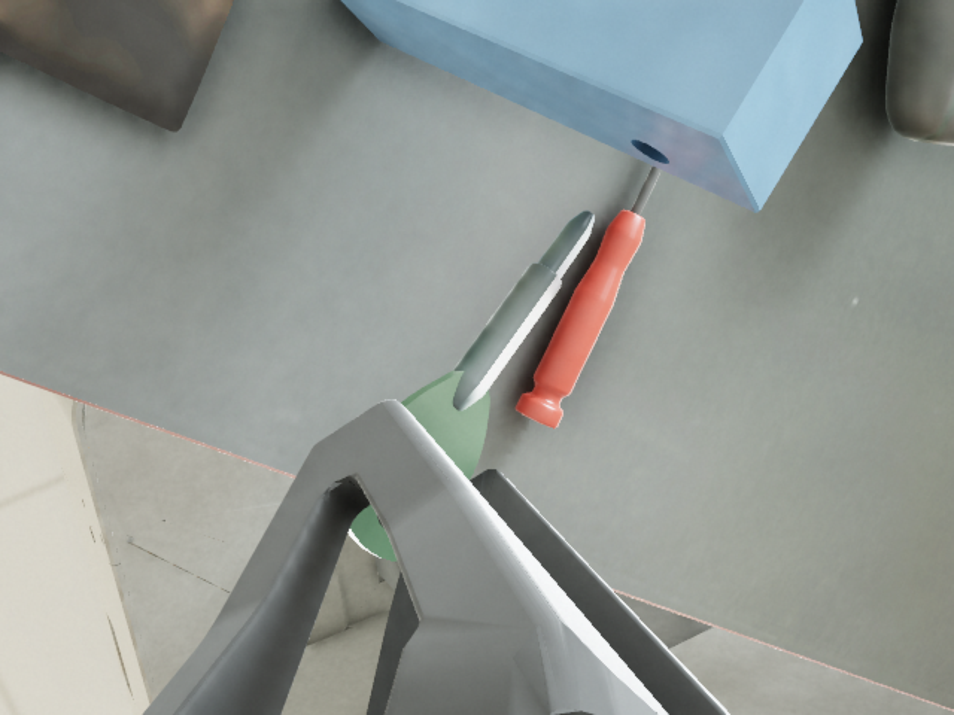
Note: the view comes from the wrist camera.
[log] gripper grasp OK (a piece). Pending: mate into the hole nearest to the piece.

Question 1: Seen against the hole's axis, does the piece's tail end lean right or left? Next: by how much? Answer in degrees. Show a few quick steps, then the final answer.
Leading end at (590, 213)
50 mm back along its center line: (399, 474)
If it were straight, that would be at (420, 493)
The difference has a component of 25.3 px left
At about 6.86 px/mm, that's 25.3 / 6.86 = 3.7 mm
Its tail end leans asin(3.7 / 50) = 4° that way, so its leading end points right
=> left, 4°

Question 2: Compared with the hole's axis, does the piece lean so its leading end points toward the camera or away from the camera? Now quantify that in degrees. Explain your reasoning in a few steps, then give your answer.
If it were straight, the piece would be seen about 81° from end-on
It's seen about 63° from end-on
Its tail end leans 81 - 63 = 18° toward the camera, so its leading end points away from the camera
=> away, 18°

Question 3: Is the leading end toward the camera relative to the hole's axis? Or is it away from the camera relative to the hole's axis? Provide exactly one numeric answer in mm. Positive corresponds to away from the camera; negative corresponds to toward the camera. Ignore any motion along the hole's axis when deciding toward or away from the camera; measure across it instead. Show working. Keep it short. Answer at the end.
Leading end at (590, 213), hole at (650, 151)
Gap along the axis ≈ 11.3 mm
Pushed straight in, it lands at (628, 150)
Its miss has a component of 10.1 px away from the camera
Scale that way ≈ 1.55 px/mm
Offset = 10.1 / 1.55 = 6.5 mm
=> 6.5

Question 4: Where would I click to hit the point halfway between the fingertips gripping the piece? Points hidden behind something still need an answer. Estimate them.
(410, 460)

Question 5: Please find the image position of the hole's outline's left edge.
(630, 140)

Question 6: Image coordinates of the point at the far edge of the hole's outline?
(647, 156)

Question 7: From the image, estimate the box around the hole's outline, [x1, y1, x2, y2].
[630, 139, 669, 163]

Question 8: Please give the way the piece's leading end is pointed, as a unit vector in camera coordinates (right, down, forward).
[0.56, -0.77, 0.31]

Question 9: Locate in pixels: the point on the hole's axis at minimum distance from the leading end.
(610, 217)
